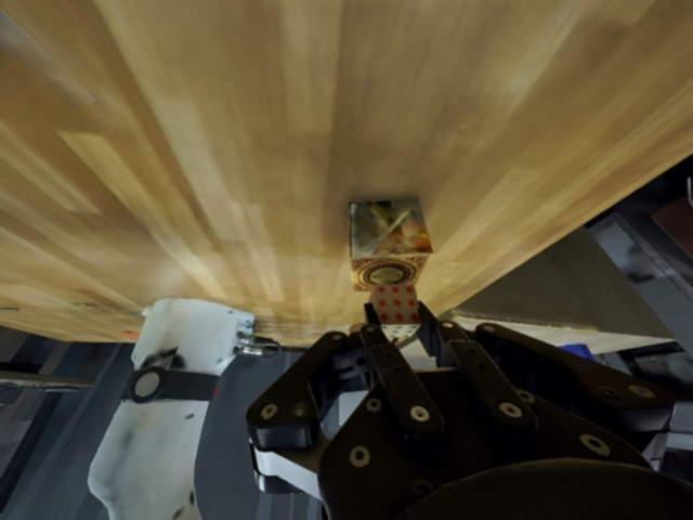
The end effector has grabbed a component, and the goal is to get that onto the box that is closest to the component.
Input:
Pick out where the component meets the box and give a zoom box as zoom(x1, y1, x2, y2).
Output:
zoom(340, 210, 490, 360)
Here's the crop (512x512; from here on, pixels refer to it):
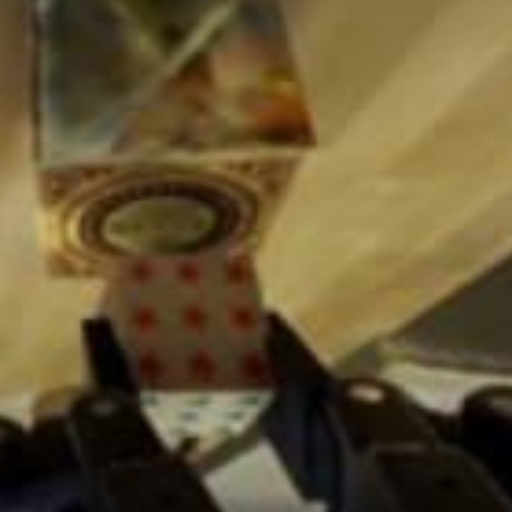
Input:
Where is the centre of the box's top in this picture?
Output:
(157, 225)
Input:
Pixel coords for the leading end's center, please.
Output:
(168, 283)
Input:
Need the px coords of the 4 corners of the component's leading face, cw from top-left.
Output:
(114, 250), (254, 252), (215, 311), (94, 310)
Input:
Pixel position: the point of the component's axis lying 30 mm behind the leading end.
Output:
(188, 416)
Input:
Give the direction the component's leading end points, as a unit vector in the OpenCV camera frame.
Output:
[-0.02, -0.82, 0.57]
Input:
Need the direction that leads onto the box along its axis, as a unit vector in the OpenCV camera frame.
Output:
[-0.01, -0.84, 0.55]
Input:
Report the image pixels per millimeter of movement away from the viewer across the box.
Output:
2.0
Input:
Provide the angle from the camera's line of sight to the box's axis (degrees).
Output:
61.7 degrees
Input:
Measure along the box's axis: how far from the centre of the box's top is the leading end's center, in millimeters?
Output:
15.2 mm
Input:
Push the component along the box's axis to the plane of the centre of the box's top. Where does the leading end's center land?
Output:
(161, 225)
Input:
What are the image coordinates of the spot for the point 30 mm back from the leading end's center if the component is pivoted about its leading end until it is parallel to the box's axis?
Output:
(186, 417)
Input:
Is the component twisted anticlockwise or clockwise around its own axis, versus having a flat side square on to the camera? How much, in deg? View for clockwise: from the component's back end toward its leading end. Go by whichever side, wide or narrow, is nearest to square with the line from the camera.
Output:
Clockwise, 16.3 degrees
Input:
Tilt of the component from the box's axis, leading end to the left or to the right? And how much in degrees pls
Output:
Left, 0.8 degrees
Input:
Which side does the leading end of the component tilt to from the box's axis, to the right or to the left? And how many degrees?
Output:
Left, 0.8 degrees
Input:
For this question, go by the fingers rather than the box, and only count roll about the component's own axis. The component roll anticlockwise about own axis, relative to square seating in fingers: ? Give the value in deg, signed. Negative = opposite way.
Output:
-6.8
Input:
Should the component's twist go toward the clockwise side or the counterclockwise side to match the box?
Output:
counterclockwise
